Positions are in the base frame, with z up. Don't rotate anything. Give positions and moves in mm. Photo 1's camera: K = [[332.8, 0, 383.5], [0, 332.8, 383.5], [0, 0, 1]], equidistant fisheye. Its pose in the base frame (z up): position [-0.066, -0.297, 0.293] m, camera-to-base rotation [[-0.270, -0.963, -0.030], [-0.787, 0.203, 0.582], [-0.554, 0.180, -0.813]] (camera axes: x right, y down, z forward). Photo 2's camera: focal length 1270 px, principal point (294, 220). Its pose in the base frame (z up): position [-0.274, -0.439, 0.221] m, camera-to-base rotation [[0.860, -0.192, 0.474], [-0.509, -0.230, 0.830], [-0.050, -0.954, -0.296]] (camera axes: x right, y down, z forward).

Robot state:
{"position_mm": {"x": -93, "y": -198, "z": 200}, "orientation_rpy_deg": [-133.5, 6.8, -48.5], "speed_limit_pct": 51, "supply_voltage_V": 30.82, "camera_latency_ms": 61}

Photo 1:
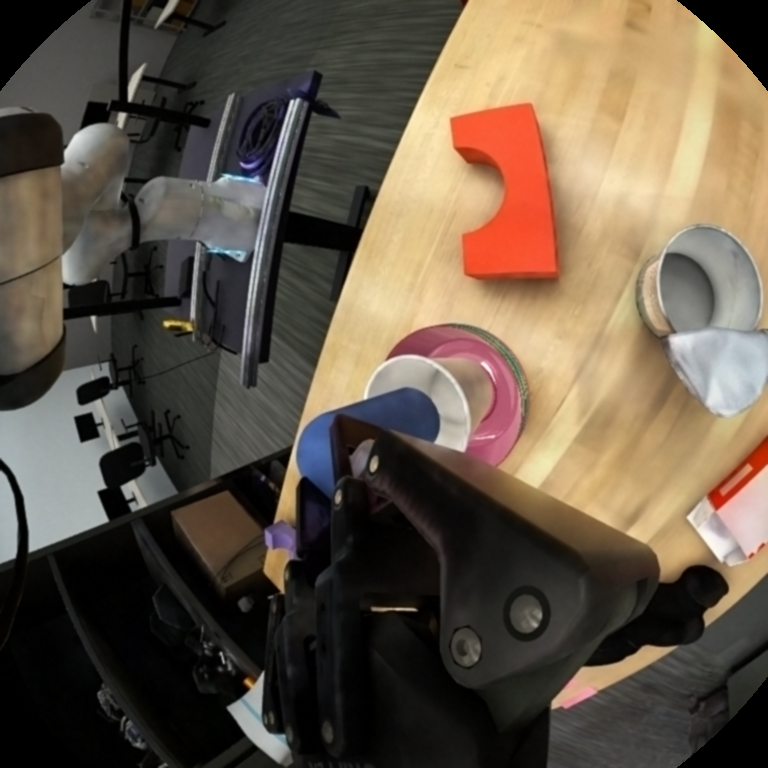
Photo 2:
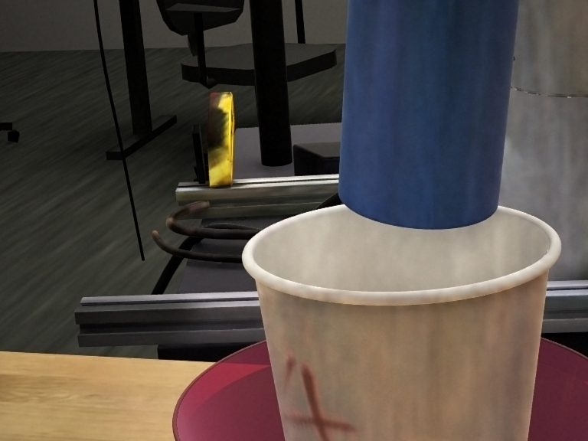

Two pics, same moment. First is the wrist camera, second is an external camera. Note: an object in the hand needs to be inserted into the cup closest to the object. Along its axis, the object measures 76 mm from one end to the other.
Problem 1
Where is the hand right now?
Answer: {"x": -93, "y": -198, "z": 200}

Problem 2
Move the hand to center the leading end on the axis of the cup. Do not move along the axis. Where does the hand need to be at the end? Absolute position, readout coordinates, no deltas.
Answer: {"x": -95, "y": -193, "z": 200}

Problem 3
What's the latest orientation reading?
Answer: [-133.5, 6.8, -48.5]

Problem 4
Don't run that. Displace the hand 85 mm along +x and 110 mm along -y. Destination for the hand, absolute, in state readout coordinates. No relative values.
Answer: {"x": -8, "y": -308, "z": 200}
